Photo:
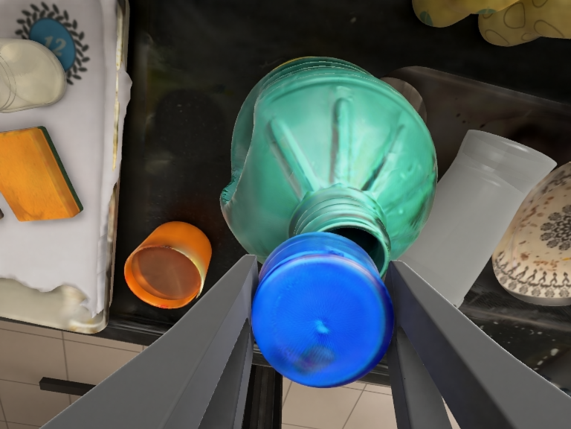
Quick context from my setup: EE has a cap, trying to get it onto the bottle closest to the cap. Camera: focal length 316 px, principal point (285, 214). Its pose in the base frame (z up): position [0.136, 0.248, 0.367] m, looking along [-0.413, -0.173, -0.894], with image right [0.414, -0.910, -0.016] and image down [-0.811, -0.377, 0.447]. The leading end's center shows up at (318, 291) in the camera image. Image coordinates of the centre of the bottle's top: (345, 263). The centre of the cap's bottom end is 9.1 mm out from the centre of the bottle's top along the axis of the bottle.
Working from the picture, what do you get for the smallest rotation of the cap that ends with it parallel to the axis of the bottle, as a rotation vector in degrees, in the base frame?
[11, -18, 0]
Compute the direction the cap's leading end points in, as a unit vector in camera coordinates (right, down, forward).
[0.06, -0.10, 0.99]
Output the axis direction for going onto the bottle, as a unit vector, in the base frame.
[0.00, 0.00, -1.00]
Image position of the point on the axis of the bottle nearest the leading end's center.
(350, 282)
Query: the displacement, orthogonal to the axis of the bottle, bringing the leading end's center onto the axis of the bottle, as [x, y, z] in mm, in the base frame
[6.7, -6.4, 0.0]
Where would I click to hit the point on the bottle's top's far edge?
(350, 297)
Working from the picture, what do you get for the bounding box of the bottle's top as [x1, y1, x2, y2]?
[300, 223, 390, 297]
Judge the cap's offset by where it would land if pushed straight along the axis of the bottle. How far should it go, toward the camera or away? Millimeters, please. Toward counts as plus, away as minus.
+2 mm
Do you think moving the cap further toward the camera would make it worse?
No
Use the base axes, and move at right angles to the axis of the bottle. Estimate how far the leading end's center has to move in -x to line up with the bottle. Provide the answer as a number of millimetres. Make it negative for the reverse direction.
-7
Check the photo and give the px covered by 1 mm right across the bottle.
3.3
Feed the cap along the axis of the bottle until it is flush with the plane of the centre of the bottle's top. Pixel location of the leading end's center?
(316, 272)
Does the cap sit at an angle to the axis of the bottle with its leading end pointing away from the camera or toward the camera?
away
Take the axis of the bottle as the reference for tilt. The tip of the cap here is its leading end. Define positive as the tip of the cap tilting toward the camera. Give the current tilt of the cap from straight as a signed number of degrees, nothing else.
-21
